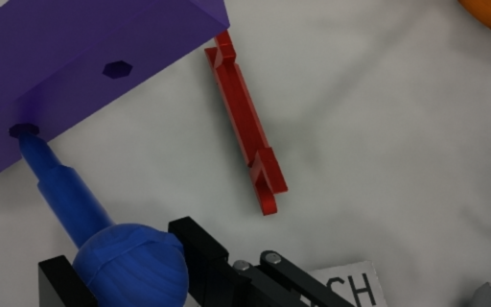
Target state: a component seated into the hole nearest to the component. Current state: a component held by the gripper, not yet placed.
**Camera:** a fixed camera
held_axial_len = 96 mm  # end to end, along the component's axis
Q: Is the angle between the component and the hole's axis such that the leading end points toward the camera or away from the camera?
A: away
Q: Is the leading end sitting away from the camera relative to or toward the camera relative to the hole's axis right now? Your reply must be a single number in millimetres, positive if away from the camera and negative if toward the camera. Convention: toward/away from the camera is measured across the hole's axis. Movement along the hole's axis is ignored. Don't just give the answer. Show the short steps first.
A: Leading end at [23, 135], hole at [23, 131]
Gap along the axis ≈ 0.9 mm
Pushed straight in, it lands at [23, 133]
Its miss has a component of 2.3 px away from the camera
Scale that way ≈ 1.48 px/mm
Offset = 2.3 / 1.48 = 1.6 mm
So: 1.6
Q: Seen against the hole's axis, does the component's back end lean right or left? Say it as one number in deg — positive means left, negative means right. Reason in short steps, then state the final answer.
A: Leading end at [23, 135]
50 mm back along its center line: [85, 221]
If it were straight, that would be at [34, 268]
The difference has a component of 52.7 px right
At about 3.28 px/mm, that's 52.7 / 3.28 = 16.1 mm
Its back end leans asin(16.1 / 50) = 19° that way, so its leading end points left
So: -19
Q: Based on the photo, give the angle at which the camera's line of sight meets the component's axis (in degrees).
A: 40
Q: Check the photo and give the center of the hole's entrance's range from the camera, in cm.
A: 26.1 cm
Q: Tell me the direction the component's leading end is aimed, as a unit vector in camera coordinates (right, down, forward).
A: [-0.57, -0.55, 0.61]
